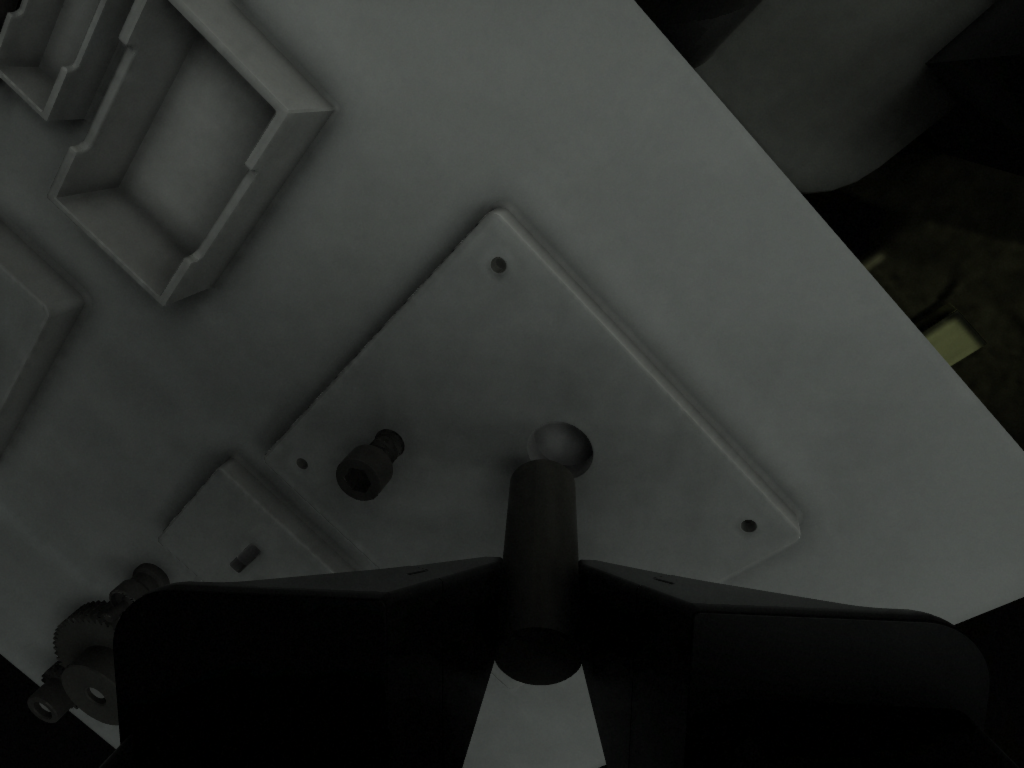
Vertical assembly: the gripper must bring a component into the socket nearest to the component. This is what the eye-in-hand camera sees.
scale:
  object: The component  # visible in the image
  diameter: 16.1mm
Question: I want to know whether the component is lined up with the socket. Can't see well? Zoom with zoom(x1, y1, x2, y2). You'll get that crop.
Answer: zoom(390, 380, 750, 740)
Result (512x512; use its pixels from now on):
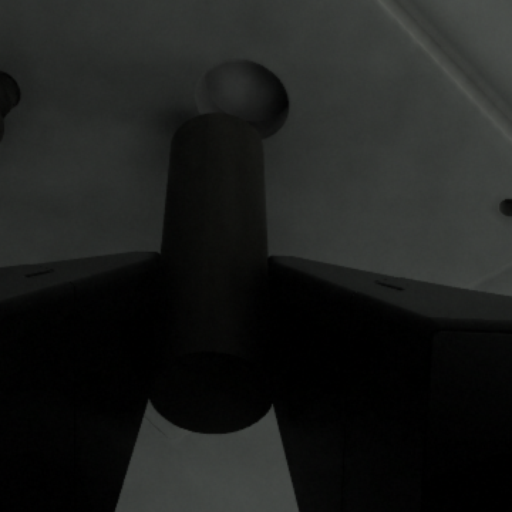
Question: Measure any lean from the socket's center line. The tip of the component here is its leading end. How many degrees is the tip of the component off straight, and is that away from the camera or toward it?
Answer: 2°, toward the camera
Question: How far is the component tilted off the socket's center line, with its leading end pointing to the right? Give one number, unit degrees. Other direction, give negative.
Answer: -13
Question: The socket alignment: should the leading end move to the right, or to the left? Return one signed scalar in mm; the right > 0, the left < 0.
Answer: 1.0
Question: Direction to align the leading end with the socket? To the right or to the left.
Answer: right
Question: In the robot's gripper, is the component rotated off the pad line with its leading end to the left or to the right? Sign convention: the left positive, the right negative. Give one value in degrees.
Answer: 0
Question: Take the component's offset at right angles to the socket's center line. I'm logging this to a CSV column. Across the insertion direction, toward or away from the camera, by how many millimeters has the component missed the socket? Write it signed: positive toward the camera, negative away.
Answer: -3.0
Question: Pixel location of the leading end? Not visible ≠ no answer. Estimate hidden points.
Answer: [216, 148]
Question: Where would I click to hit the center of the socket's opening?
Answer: [241, 101]
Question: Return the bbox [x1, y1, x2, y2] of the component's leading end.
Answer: [170, 111, 263, 183]
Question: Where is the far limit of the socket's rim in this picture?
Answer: [227, 137]
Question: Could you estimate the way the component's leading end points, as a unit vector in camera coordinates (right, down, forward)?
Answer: [0.06, -0.51, 0.86]
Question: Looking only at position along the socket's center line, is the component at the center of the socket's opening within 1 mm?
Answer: no
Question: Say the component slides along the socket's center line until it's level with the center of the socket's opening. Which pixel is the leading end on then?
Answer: [231, 112]
